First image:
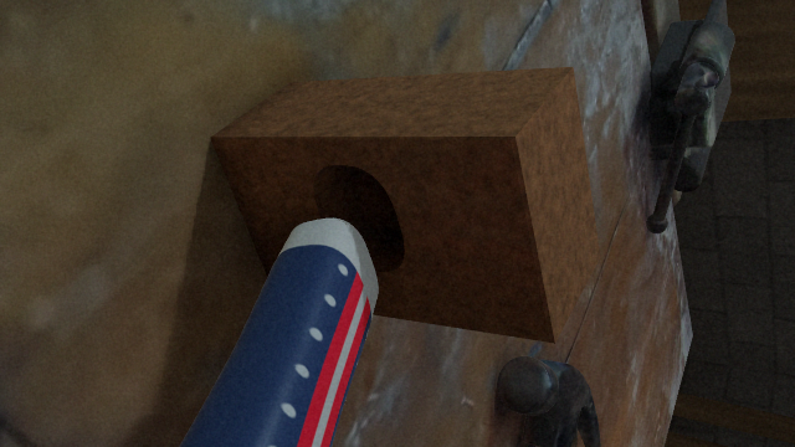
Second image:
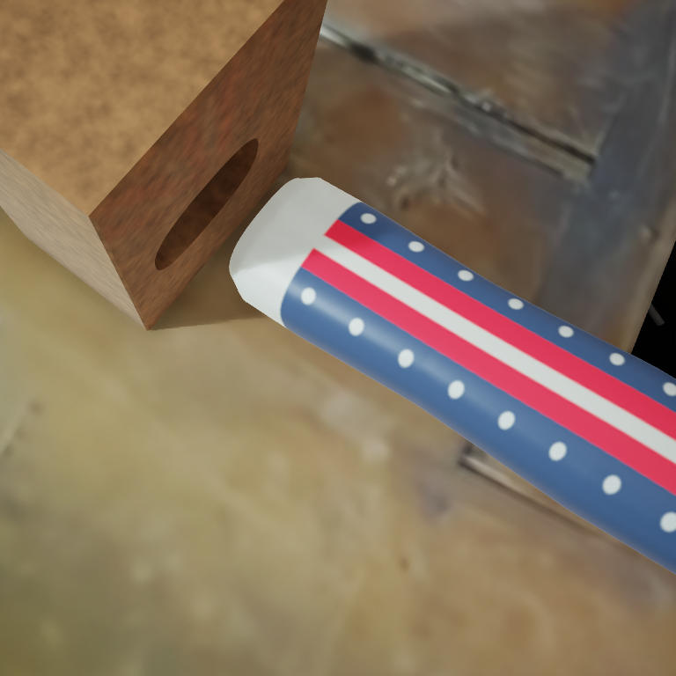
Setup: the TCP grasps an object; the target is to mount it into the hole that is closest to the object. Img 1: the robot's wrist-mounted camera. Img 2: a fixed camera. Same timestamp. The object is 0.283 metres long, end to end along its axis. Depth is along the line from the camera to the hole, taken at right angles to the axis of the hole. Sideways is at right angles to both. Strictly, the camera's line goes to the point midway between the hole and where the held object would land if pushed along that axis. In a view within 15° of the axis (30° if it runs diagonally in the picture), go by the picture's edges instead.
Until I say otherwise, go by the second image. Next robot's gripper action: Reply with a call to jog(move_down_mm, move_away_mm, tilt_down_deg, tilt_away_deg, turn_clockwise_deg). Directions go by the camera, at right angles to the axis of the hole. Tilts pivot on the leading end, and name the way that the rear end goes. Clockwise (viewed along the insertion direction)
jog(3.7, -0.7, 6, 19, 0)
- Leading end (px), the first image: [338, 257]
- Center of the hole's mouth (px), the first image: [358, 220]
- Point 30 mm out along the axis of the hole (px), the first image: [296, 283]
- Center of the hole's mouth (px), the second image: [207, 205]
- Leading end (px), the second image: [265, 229]
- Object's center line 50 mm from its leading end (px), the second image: [459, 349]
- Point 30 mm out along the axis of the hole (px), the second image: [316, 291]
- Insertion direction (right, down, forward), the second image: [-0.79, -0.62, -0.03]
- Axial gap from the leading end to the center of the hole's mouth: 1.28 cm
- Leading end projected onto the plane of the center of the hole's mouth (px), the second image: [218, 192]
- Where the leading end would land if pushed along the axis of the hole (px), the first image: [363, 231]
